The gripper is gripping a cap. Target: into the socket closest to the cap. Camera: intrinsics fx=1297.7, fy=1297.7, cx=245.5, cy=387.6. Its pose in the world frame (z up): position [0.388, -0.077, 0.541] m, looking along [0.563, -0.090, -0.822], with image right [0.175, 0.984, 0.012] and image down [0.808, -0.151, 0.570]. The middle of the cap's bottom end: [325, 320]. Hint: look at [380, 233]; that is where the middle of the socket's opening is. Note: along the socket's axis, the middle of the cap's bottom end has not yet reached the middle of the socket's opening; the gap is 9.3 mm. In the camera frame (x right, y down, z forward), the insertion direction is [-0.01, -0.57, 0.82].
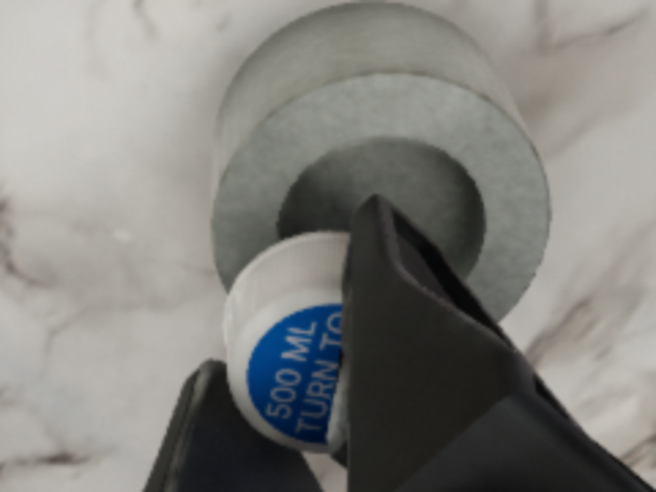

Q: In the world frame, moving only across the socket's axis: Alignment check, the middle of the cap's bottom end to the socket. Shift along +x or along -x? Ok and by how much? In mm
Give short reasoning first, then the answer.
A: Move right ≈ 10.4 mm, along [-0.01, 1.00, 0.00]
Move farther from the camera ≈ -8.1 mm, along [1.00, 0.01, 0.00]
x: 10.4 × -0.01 + -8.1 × 1.0 = -8.2 mm
So: 8.2 mm -x
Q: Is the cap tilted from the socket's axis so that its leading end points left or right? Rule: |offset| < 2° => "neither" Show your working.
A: Leading end at [325, 320]
10 mm back along its center line: [329, 357]
If it were straight, that would be at [329, 356]
The difference has a component of 0.0 px left
At about 6.87 px/mm, that's 0.0 / 6.87 = 0.0 mm
Its back end leans asin(0.0 / 10) = 0° that way
So: neither
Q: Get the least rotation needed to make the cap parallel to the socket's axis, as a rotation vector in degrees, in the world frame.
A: [0, -1, 0]
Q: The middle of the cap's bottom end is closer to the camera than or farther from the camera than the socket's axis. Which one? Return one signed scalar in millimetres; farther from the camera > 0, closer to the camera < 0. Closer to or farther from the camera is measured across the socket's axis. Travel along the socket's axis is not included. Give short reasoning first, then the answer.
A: Leading end at [325, 320], socket at [380, 233]
Gap along the axis ≈ 9.3 mm
Pushed straight in, it lands at [321, 289]
Its miss has a component of 45.1 px farther from the camera
Scale that way ≈ 5.6 px/mm
Offset = 45.1 / 5.6 = 8.1 mm
So: 8.1
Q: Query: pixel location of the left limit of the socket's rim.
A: [277, 251]
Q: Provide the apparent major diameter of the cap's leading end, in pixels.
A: 205
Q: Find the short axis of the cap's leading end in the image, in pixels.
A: 172
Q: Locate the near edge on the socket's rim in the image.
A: [367, 138]
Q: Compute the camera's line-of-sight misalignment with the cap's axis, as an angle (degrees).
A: 33
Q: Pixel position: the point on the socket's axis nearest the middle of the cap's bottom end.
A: [386, 263]
